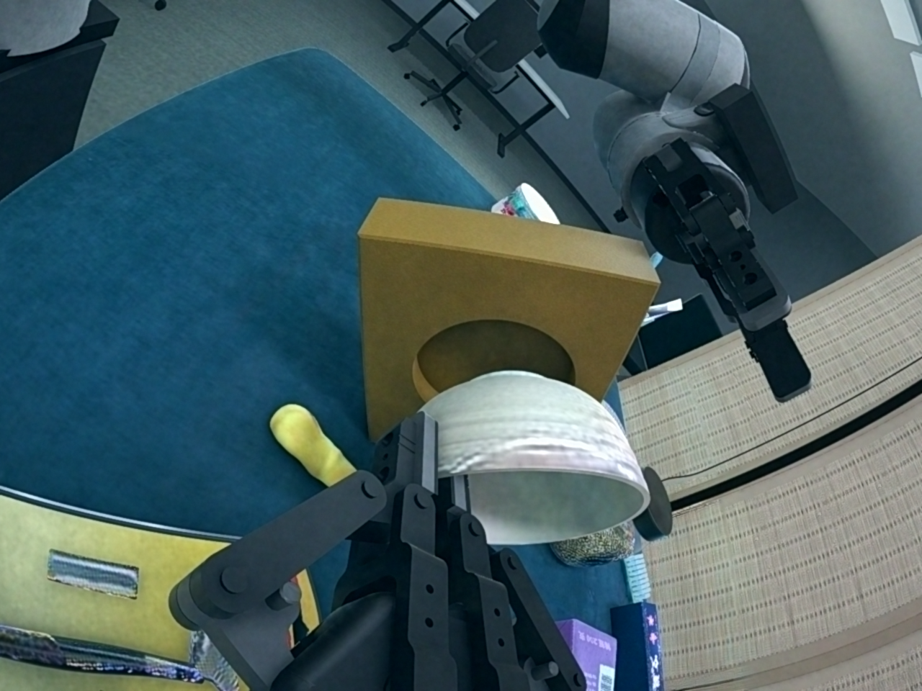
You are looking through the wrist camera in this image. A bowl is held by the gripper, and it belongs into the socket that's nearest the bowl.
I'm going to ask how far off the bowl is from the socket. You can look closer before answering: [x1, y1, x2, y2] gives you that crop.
[320, 220, 690, 590]
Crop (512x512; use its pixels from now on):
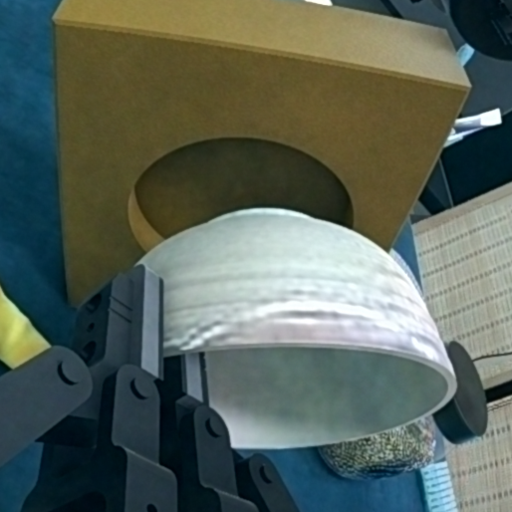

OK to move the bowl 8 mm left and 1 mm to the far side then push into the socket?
Not yet. Swing the bowl's tail end 3 deg left and 9 deg to the near side, pivoting on its leading end. Then make that move, and slide it straight in.

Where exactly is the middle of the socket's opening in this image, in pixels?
(240, 224)

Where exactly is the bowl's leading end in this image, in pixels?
(261, 247)

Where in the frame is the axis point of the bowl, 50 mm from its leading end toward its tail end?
(264, 381)

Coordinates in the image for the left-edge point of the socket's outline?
(128, 218)

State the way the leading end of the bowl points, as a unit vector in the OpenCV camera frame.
[0.04, -0.79, 0.61]

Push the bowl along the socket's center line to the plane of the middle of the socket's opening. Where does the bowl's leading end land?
(262, 222)

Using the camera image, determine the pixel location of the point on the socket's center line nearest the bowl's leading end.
(238, 249)
